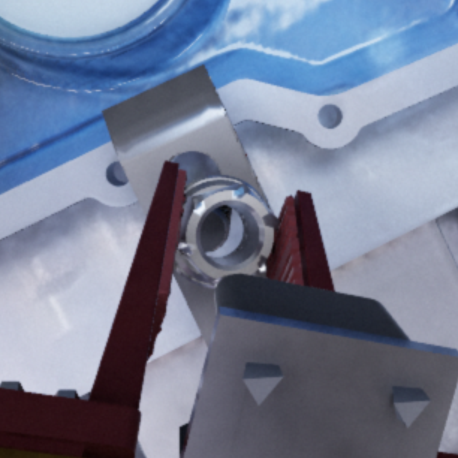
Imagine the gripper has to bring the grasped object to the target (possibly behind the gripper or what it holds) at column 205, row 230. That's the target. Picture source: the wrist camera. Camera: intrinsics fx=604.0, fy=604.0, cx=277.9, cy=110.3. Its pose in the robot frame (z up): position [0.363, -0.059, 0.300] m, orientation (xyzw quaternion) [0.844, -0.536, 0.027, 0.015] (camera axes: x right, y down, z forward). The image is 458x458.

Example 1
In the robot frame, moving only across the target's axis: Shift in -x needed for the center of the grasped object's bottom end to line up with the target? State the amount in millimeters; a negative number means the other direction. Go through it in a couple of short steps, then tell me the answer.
Move right ≈ -4.2 mm, along [0.43, -0.90, 0.00]
Move down in the image ≈ 2.2 mm, along [-0.90, -0.43, 0.00]
x: -4.2 × 0.43 + 2.2 × -0.9 = -3.8 mm
So: 3.8
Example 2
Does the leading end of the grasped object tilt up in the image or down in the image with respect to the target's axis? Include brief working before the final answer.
Leading end at (217,230)
20 mm back along its center line: (227,234)
If it were straight, that would be at (214,245)
The difference has a component of 10.8 px up in the image
At about 3.87 px/mm, that's 10.8 / 3.87 = 2.8 mm
Its tail end leans asin(2.8 / 20) = 8° that way, so its leading end points down in the image
So: down
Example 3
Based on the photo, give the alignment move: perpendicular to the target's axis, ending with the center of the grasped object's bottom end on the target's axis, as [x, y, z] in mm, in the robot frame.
[-3.8, 2.9, 0.0]
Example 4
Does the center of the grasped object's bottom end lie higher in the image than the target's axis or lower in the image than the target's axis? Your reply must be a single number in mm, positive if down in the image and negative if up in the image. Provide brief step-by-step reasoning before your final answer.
Leading end at (217,230), target at (205,230)
Gap along the axis ≈ 10.9 mm
Pushed straight on, it lands at (218,223)
Its miss has a component of 7.1 px up in the image
Scale that way ≈ 3.24 px/mm
Offset = 7.1 / 3.24 = 2.2 mm
So: -2.2
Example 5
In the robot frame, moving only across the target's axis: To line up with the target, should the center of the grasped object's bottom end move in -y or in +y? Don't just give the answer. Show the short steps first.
Move right ≈ -4.2 mm, along [0.43, -0.90, 0.00]
Move down in the image ≈ 2.2 mm, along [-0.90, -0.43, 0.00]
y: -4.2 × -0.9 + 2.2 × -0.43 = 2.8 mm
So: +y
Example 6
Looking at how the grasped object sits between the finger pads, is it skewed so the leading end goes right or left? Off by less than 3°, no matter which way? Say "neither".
neither
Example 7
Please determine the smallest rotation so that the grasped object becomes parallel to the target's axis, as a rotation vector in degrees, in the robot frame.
[-5, -11, 0]
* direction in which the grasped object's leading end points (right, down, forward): [-0.23, 0.14, 0.96]
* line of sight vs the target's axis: 11°
